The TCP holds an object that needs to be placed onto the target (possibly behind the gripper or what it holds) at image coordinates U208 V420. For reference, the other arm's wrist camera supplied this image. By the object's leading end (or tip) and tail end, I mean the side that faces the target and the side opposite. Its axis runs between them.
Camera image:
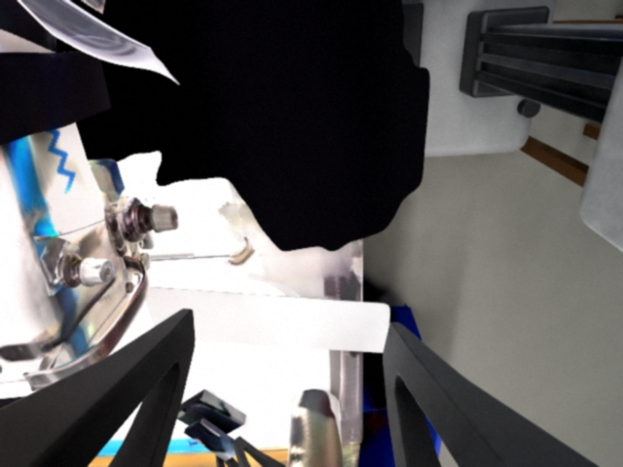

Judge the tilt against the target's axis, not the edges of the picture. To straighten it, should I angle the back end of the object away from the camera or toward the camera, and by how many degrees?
Away from the camera, 3 degrees

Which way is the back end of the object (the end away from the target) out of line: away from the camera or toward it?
Toward it

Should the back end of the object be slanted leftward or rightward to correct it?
It should be slanted rightward.

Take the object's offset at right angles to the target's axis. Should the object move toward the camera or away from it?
toward

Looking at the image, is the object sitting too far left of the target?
No

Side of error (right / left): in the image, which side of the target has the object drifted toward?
Right

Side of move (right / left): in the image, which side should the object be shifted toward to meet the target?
Left
